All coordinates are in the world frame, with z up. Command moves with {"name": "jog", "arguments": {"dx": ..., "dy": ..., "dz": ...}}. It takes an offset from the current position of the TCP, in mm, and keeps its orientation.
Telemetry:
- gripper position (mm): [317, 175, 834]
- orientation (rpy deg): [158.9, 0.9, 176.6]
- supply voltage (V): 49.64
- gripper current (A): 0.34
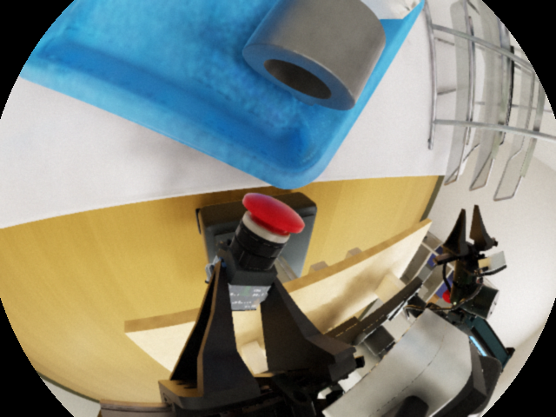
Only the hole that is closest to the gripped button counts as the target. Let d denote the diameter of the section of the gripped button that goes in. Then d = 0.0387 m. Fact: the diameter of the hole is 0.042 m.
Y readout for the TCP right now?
175
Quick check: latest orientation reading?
[158.9, 0.9, 176.6]
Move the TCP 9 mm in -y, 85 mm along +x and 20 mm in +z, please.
{"name": "jog", "arguments": {"dx": 85, "dy": -9, "dz": 20}}
